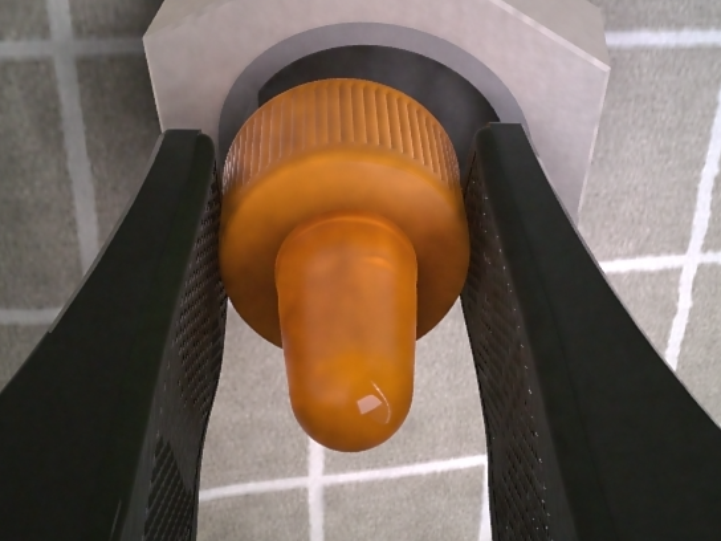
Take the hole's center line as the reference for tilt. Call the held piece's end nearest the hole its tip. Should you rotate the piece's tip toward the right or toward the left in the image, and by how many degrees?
Toward the right, 7°

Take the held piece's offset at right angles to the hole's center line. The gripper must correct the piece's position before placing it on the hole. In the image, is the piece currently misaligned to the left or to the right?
To the left

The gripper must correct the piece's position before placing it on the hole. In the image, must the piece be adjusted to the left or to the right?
To the right

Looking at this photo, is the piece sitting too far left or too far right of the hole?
It's sitting too far left.

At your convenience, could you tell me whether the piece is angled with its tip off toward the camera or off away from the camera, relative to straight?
Away

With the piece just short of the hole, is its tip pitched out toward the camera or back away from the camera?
Back away from the camera

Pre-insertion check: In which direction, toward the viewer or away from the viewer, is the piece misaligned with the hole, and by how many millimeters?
Away from the viewer, 0.8 mm

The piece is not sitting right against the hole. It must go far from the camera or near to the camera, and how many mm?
Near to the camera, by 0.8 mm.

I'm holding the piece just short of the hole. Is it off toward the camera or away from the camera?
It's off away from the camera.
